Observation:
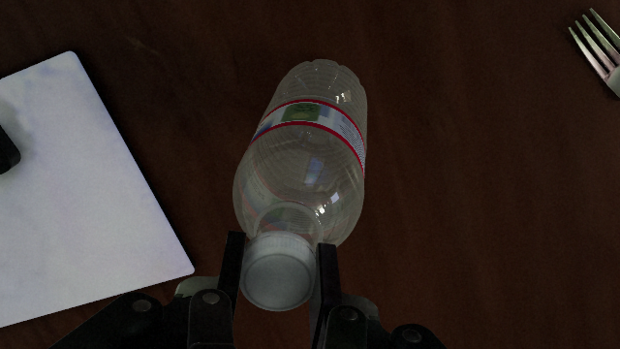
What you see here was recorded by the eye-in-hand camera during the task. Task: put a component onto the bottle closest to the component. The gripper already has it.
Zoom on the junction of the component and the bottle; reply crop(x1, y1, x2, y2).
crop(200, 200, 340, 340)
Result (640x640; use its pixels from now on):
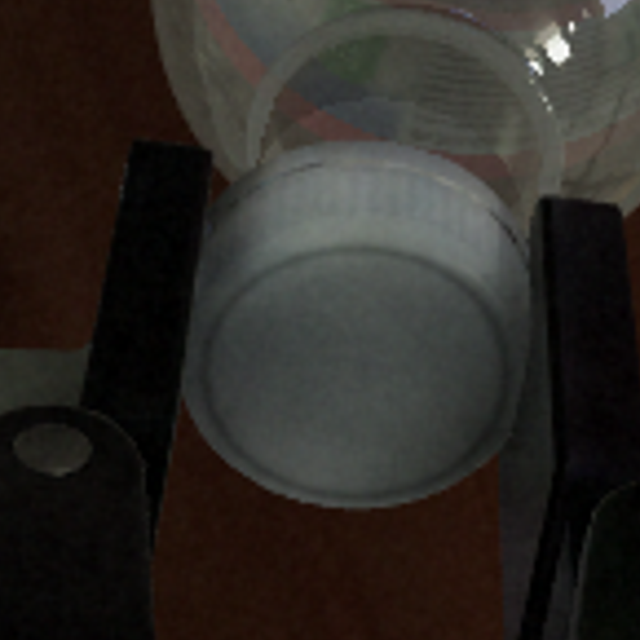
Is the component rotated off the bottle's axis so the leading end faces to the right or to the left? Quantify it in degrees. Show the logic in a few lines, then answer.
Leading end at (359,288)
10 mm back along its center line: (356,362)
If it were straight, that would be at (340,361)
The difference has a component of 15.9 px to the right
At about 12.8 px/mm, that's 15.9 / 12.8 = 1.2 mm
Its tail end leans asin(1.2 / 10) = 7° that way, so its leading end points to the left
Answer: 7° left
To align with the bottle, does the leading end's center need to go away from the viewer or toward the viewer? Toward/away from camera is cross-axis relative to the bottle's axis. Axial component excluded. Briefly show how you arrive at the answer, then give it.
Leading end at (359,288), bottle at (386,218)
Gap along the axis ≈ 16.8 mm
Pushed straight on, it lands at (388,178)
Its miss has a component of 39.1 px toward the viewer
Scale that way ≈ 9.55 px/mm
Offset = 39.1 / 9.55 = 4.1 mm
Answer: away
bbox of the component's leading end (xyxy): [182, 137, 534, 430]
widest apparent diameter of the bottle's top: 279 px
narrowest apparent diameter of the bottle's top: 233 px
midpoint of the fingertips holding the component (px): (360,268)
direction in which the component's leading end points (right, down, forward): [-0.03, -0.43, 0.90]
